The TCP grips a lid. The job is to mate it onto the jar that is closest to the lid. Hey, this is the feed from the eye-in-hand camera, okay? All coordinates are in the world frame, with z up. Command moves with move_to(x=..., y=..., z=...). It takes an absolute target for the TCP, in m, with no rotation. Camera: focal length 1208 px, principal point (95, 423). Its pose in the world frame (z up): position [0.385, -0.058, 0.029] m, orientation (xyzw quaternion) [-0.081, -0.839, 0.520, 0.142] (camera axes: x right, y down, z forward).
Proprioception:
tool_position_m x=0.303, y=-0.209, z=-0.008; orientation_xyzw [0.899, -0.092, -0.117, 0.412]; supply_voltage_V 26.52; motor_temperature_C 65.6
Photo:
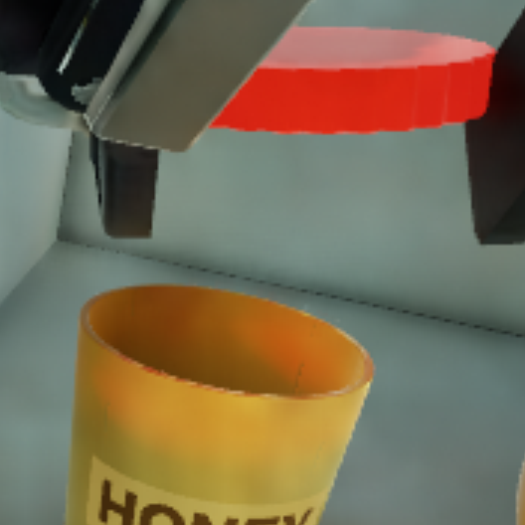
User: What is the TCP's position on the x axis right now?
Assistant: 0.303 m
